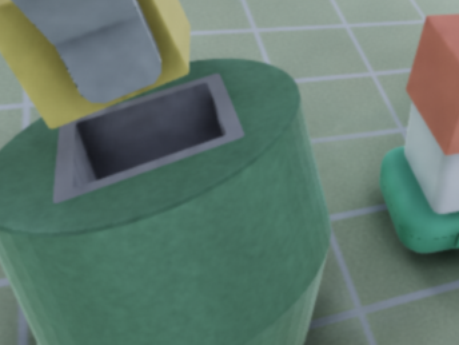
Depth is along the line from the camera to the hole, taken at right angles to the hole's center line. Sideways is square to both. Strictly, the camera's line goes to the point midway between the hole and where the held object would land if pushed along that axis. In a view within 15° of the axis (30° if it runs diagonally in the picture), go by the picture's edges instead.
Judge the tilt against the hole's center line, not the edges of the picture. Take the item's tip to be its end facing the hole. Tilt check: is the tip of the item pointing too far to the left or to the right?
right
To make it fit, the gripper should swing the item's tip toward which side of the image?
Left
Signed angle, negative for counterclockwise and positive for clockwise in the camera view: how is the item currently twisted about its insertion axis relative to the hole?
7°
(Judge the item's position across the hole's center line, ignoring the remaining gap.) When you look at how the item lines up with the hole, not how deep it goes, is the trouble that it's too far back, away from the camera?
Yes
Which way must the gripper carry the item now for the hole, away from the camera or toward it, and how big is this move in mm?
Toward the camera, 9.8 mm.
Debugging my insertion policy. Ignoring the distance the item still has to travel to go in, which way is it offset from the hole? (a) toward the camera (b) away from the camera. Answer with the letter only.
b
